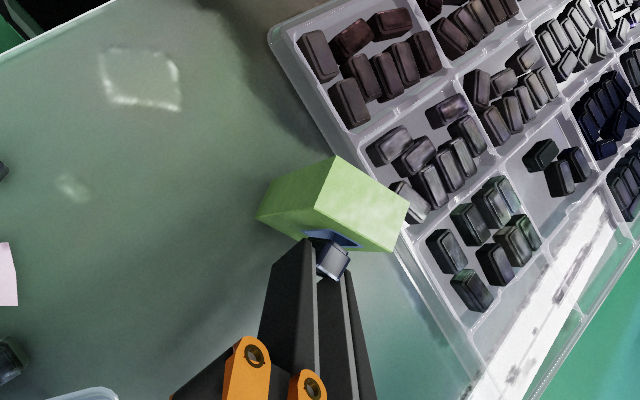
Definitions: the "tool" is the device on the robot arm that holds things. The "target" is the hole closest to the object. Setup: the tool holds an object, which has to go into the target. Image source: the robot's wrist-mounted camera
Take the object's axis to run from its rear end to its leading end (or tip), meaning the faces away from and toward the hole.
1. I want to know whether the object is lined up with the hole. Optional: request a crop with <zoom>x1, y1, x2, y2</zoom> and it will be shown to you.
<zoom>270, 190, 390, 310</zoom>
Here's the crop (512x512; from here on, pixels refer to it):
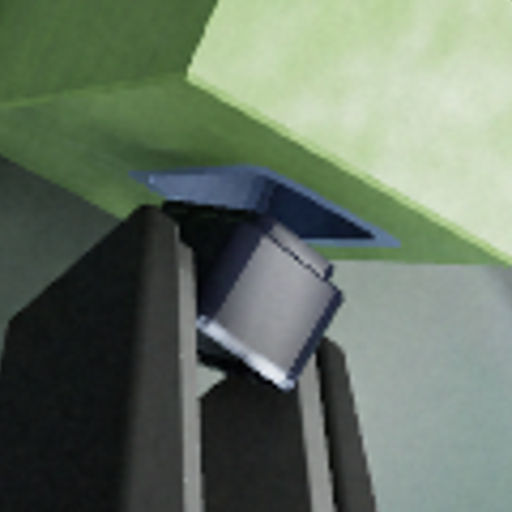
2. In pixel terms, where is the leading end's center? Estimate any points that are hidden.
[247, 231]
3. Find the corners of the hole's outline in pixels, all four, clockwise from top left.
[140, 177], [261, 171], [385, 240], [252, 237]
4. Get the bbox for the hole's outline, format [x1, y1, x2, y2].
[140, 171, 385, 240]
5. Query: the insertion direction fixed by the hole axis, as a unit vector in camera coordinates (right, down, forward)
[0.38, -0.88, 0.29]
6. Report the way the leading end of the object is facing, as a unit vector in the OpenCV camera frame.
[0.51, -0.81, 0.28]
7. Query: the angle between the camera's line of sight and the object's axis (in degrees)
78 degrees
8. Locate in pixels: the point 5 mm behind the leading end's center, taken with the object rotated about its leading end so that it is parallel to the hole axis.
[229, 275]
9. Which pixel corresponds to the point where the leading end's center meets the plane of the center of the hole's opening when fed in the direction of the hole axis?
[262, 196]
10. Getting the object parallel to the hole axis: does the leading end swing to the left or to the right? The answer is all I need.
left
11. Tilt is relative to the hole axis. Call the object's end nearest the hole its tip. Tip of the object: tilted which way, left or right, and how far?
9° to the right
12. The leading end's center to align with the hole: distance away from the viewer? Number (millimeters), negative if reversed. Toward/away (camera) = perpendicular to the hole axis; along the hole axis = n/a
6.2
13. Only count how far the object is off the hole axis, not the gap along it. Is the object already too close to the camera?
Yes
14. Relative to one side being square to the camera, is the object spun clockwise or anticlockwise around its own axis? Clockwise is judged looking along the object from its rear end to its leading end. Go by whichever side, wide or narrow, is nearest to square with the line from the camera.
clockwise
